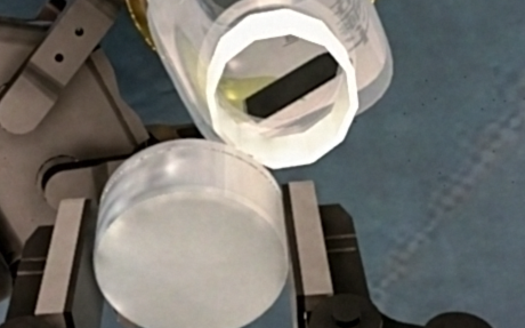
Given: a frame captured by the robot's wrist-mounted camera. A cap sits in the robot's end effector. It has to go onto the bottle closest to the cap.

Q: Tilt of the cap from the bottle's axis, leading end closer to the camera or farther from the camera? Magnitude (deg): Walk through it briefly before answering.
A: If it were straight, the cap would be seen about 28° from end-on
It's seen about 38° from end-on
Its rear end leans 38 - 28 = 10° farther from the camera, so its leading end points closer to the camera
Answer: 10° closer
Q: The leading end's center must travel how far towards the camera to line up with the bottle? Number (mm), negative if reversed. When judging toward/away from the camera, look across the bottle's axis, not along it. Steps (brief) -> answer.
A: Leading end at (192, 215), bottle at (282, 100)
Gap along the axis ≈ 20.3 mm
Pushed straight on, it lands at (193, 175)
Its miss has a component of 68.0 px farther from the camera
Scale that way ≈ 3.89 px/mm
Offset = 68.0 / 3.89 = 17.5 mm
Answer: 17.5
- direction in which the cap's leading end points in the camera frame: [0.00, -0.55, 0.83]
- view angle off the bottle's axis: 22°
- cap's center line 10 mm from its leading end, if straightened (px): (191, 238)
